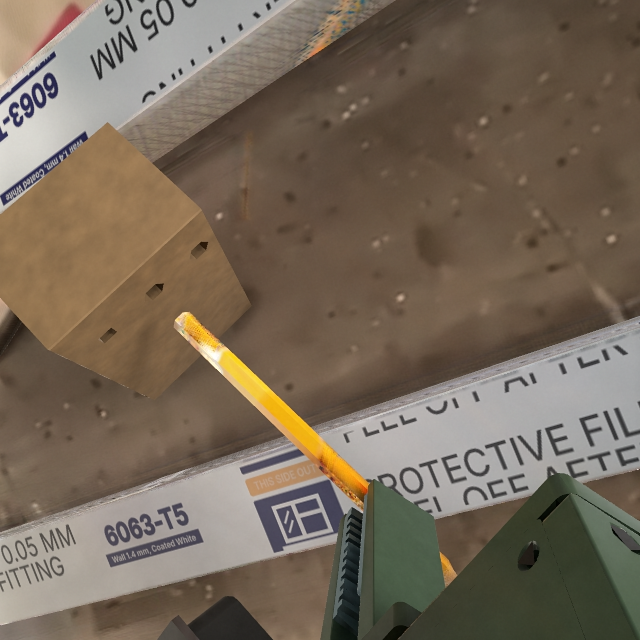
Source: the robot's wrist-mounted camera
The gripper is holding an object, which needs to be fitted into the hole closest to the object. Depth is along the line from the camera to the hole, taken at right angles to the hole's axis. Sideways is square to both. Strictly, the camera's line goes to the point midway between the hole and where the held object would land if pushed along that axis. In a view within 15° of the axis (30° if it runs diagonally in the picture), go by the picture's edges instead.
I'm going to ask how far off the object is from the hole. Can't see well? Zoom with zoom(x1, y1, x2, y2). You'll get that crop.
zoom(110, 250, 250, 390)
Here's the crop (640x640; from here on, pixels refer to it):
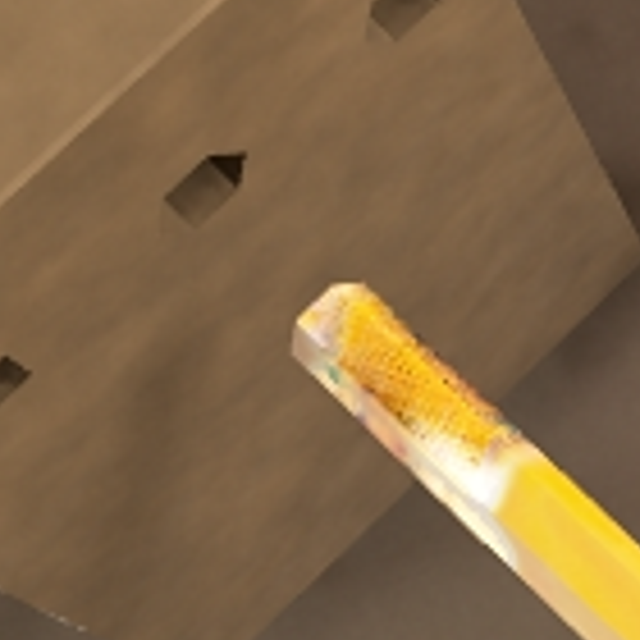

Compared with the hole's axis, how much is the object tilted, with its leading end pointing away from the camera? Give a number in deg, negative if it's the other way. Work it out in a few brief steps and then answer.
Leading end at (326, 317)
30 mm back along its center line: (576, 559)
If it were straight, that would be at (576, 566)
The difference has a component of 4.9 px toward the camera
At about 3.2 px/mm, that's 4.9 / 3.2 = 1.5 mm
Its rear end leans asin(1.5 / 30) = 3° that way, so its leading end points away from the camera
Answer: 3

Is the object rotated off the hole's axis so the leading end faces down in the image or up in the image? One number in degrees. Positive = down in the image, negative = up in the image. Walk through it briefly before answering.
Leading end at (326, 317)
30 mm back along its center line: (576, 559)
If it were straight, that would be at (576, 566)
The difference has a component of 5.1 px up in the image
At about 12.7 px/mm, that's 5.1 / 12.7 = 0.4 mm
Its rear end leans asin(0.4 / 30) = 1° that way, so its leading end points down in the image
Answer: 1
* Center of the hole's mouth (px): (201, 194)
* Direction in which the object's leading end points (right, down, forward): [-0.72, -0.64, 0.26]
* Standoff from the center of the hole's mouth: 14.8 mm
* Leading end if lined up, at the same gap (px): (320, 312)
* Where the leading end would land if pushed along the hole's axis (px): (208, 199)
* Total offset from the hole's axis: 1.8 mm
